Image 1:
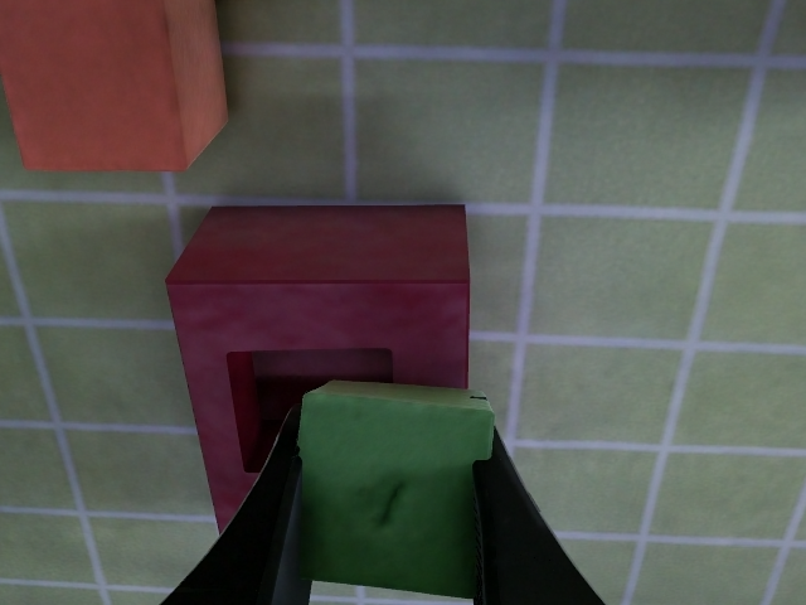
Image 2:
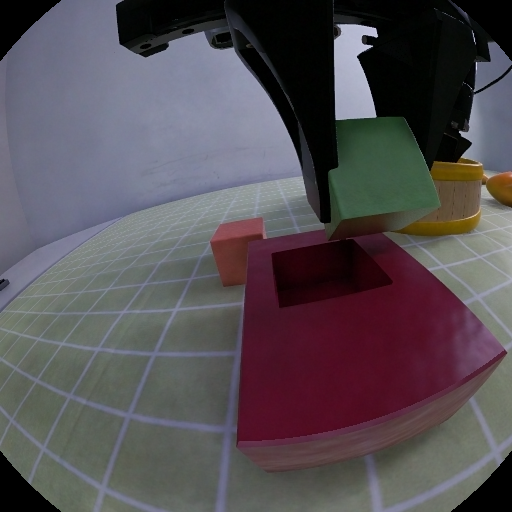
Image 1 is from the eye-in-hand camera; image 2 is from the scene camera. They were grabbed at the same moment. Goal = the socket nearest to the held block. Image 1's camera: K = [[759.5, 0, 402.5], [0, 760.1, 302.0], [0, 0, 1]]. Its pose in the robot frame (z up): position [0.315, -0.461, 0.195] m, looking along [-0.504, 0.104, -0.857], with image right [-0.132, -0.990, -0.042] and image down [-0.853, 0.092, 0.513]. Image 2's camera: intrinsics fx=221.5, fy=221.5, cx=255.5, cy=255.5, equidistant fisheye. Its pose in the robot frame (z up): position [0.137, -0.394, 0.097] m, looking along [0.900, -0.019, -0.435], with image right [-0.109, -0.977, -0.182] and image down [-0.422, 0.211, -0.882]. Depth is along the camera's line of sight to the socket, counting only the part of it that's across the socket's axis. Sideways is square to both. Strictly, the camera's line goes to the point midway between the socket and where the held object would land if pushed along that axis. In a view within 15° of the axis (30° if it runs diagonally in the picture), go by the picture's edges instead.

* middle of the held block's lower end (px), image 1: x=398, y=461
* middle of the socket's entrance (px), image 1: x=313, y=414
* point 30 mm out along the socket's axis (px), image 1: x=292, y=508
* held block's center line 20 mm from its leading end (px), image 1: x=394, y=476
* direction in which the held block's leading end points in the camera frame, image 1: [0.04, 0.05, 1.00]
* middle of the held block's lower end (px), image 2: x=378, y=225
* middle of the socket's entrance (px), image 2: x=324, y=265
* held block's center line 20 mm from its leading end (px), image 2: x=364, y=174
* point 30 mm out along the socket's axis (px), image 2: x=317, y=183
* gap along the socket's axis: 13 mm
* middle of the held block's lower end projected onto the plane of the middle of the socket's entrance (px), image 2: x=377, y=259
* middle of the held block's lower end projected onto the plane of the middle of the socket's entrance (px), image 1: x=401, y=422
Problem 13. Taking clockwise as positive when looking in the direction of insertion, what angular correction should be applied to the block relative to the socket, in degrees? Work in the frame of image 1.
-6°
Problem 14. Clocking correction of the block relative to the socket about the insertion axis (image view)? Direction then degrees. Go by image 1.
CCW 6 deg
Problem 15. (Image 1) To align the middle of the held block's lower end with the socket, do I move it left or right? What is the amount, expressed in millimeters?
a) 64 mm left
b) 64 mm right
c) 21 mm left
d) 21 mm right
c
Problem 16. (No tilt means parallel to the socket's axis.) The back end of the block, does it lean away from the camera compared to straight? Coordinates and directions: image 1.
No
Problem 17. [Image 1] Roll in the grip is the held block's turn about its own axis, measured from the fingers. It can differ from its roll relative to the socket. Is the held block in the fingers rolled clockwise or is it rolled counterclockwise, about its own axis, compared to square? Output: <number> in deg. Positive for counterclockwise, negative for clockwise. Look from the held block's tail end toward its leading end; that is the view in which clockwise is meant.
-7
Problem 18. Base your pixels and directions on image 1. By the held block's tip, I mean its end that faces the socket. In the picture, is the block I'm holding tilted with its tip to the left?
No
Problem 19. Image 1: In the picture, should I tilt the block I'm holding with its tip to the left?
Yes
